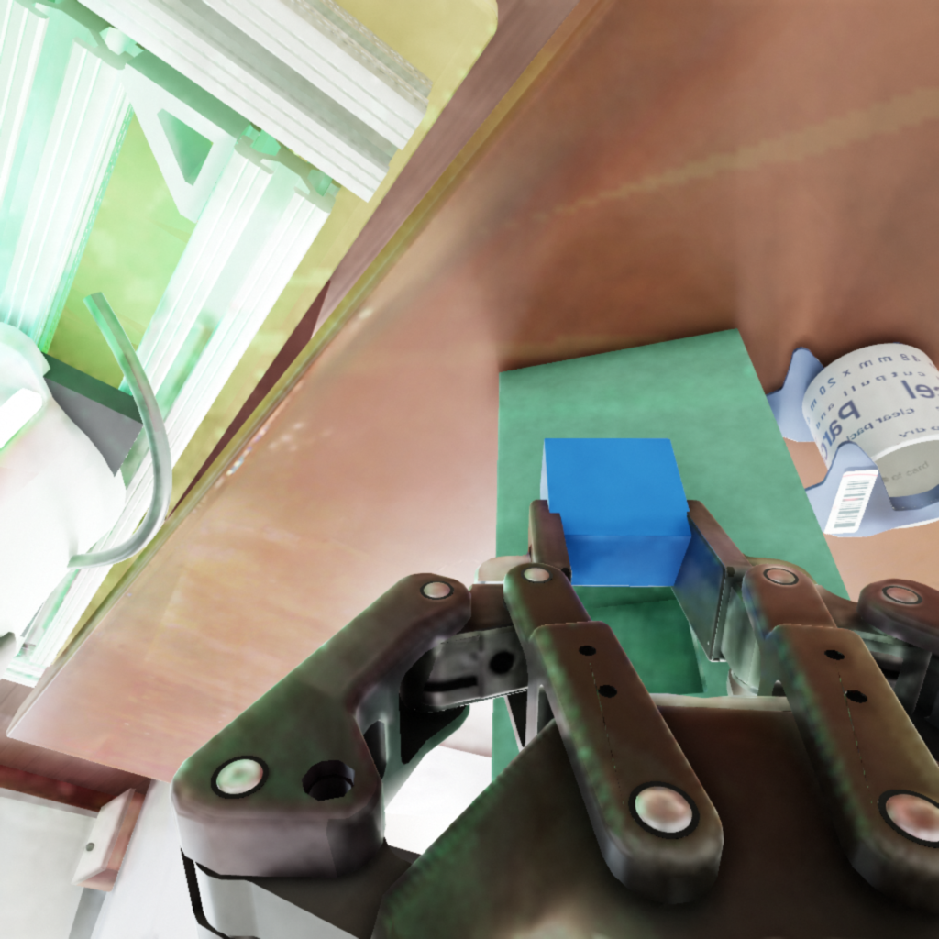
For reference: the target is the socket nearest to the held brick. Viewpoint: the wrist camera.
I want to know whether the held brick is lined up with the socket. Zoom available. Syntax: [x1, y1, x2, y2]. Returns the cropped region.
[470, 470, 870, 870]
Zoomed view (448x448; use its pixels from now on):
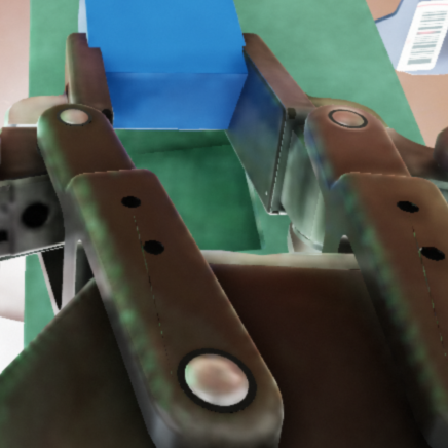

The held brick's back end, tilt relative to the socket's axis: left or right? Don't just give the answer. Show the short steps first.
Leading end at (148, 84)
20 mm back along its center line: (159, 26)
If it were straight, that would be at (136, 28)
The difference has a component of 22.5 px right
At about 4.69 px/mm, that's 22.5 / 4.69 = 4.8 mm
Its back end leans asin(4.8 / 20) = 14° that way, so its leading end points left
So: right

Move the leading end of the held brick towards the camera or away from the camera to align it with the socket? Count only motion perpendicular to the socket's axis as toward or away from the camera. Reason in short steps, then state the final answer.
Leading end at (148, 84), socket at (171, 183)
Gap along the axis ≈ 22.6 mm
Pushed straight in, it lands at (159, 138)
Its miss has a component of 46.5 px away from the camera
Scale that way ≈ 3.49 px/mm
Offset = 46.5 / 3.49 = 13.3 mm
So: towards

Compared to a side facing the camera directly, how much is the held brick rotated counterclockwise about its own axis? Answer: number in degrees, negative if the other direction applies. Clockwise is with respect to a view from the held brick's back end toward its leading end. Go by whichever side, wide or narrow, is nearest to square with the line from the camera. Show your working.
Across its leading end, its midline runs from (89, 83) to (207, 85)
Square to the camera, that would run from (90, 72) to (207, 96)
So it's rolled about 15° counterclockwise
So: 15

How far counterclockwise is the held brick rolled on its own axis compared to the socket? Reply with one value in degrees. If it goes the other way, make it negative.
1

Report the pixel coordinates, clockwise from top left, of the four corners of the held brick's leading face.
(86, 40), (197, 41), (217, 133), (92, 132)

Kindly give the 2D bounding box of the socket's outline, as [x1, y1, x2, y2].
[93, 112, 266, 261]

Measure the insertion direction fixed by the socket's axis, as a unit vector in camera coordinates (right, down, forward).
[0.26, 0.69, 0.68]

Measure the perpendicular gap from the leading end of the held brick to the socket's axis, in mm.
13.3 mm
